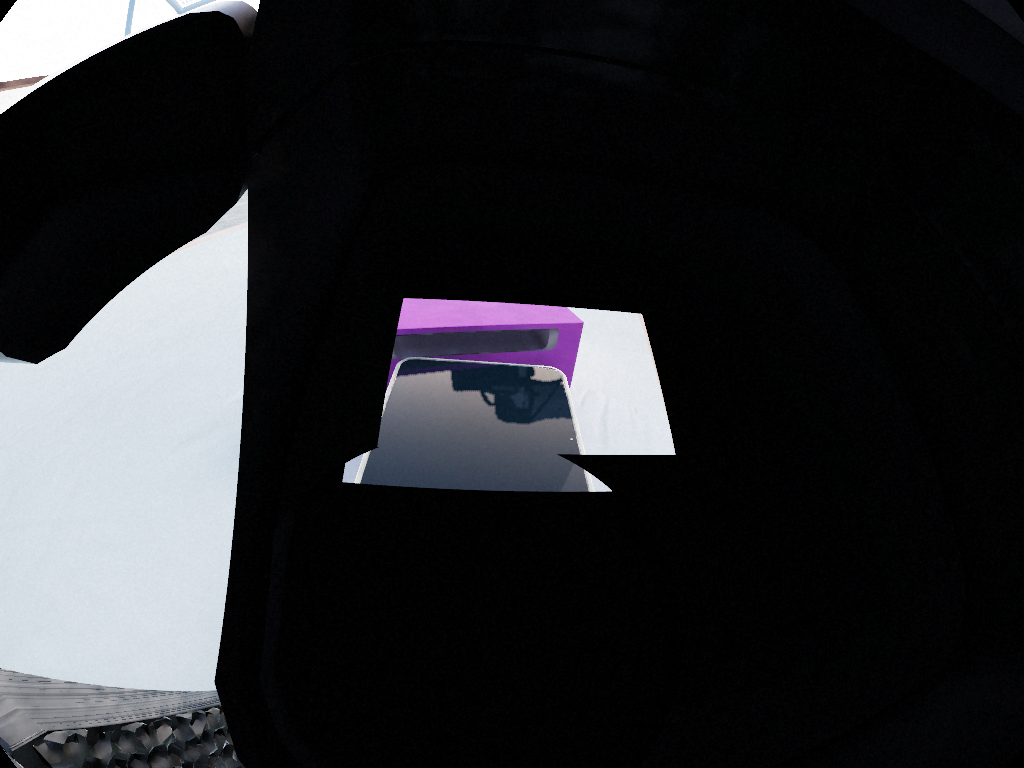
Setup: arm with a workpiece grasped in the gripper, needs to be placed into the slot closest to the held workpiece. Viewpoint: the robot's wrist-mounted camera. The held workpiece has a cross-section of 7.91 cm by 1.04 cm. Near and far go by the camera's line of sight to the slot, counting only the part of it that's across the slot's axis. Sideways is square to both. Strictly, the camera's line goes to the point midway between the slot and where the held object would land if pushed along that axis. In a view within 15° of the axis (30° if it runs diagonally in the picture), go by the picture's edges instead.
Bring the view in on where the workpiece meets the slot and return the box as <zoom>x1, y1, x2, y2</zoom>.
<zoom>350, 240, 640, 530</zoom>
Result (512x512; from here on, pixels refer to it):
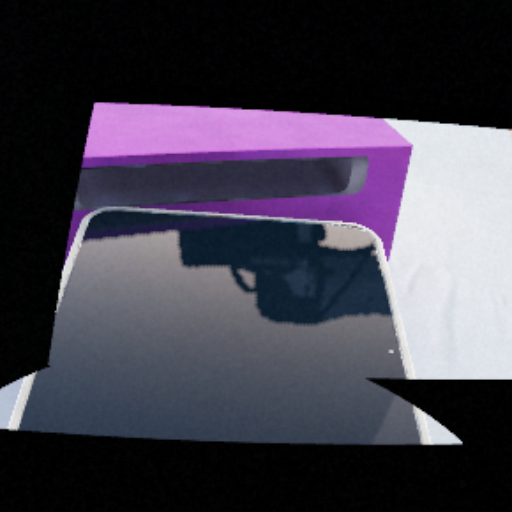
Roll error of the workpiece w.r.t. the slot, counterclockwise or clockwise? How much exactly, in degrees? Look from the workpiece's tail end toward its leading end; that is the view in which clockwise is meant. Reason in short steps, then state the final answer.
Across its leading end, its midline runs from [102, 219] to [361, 237]
Matched to the slot, that would run from [102, 217] to [360, 239]
So it's rolled about 1° counterclockwise
Answer: counterclockwise, 1°
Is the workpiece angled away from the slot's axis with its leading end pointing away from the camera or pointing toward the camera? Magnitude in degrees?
away, 7°
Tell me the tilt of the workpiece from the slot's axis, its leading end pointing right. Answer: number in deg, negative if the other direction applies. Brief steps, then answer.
Leading end at [231, 228]
50 mm back along its center line: [225, 347]
If it were straight, that would be at [293, 341]
The difference has a component of 61.9 px left
At about 4.61 px/mm, that's 61.9 / 4.61 = 13.4 mm
Its tail end leans asin(13.4 / 50) = 16° that way, so its leading end points right
Answer: 16
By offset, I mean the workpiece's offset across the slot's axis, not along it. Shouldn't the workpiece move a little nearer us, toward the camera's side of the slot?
Yes
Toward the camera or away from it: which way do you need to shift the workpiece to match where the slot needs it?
Toward
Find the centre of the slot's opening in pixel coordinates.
[219, 181]
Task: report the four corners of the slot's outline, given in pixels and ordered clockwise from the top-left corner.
[76, 170], [353, 158], [347, 192], [77, 207]
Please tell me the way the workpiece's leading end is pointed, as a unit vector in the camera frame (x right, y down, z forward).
[-0.03, -0.54, 0.84]
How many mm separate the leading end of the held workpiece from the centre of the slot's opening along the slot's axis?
12.8 mm
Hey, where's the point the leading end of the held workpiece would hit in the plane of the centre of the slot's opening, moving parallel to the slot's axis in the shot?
[219, 206]
